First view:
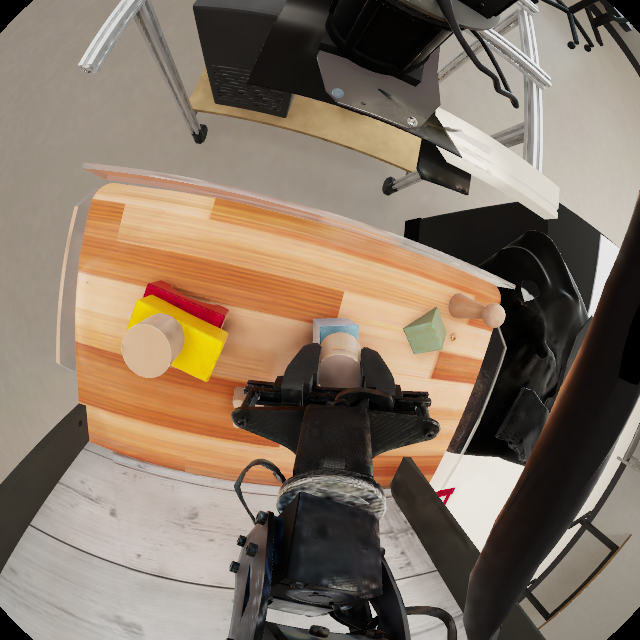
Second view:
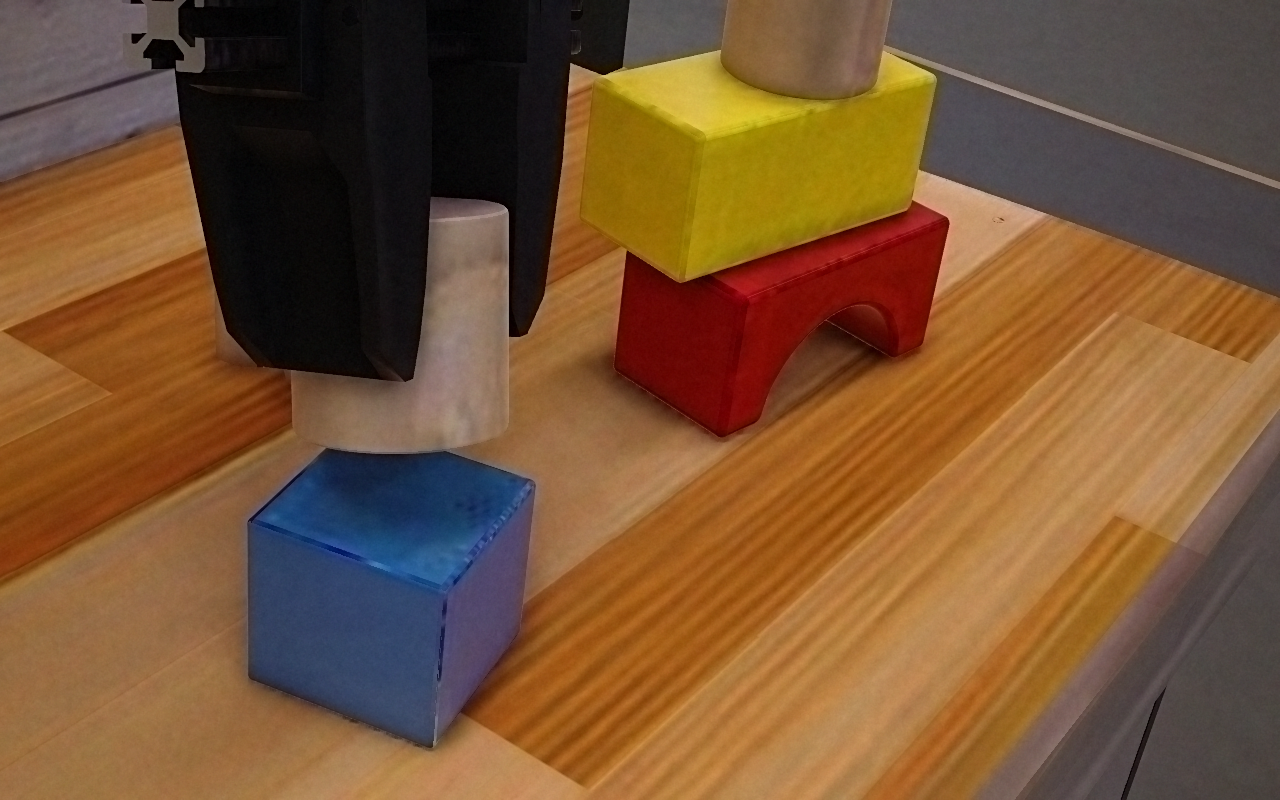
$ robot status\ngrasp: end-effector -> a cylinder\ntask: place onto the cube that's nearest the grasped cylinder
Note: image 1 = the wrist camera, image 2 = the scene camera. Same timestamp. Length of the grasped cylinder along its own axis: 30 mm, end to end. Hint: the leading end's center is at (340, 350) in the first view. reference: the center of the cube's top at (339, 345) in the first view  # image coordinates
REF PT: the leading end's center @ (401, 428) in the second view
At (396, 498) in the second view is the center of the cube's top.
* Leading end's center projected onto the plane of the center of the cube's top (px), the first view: (336, 346)
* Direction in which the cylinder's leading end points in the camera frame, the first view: [0.08, -0.39, 0.92]
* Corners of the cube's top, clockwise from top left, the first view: (319, 325), (359, 324), (357, 364), (318, 366)
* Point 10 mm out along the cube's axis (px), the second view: (398, 439)
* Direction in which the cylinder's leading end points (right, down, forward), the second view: [-0.02, 0.98, 0.22]

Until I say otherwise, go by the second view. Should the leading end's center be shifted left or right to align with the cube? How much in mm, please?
Left, 0.3 mm

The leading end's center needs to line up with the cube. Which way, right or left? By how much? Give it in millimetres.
Left, 0.3 mm

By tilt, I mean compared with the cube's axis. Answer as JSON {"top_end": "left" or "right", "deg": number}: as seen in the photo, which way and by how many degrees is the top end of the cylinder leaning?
{"top_end": "left", "deg": 3.1}
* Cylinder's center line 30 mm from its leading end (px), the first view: (339, 374)
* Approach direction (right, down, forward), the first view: [-0.20, -0.20, 0.96]

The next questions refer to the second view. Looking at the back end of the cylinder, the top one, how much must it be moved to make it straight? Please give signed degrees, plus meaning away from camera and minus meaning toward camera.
-19.8°

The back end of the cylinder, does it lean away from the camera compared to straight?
Yes

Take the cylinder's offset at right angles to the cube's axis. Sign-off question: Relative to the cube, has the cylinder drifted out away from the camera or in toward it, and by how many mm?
Out away from the camera, 2.0 mm
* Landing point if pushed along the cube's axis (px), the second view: (398, 490)
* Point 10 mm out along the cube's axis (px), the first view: (342, 349)
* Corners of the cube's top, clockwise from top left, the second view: (242, 520), (353, 417), (540, 479), (445, 591)
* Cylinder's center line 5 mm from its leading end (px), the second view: (401, 393)

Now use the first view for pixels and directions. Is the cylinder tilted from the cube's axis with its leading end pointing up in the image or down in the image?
Up

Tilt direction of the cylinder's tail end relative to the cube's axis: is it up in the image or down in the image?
Down
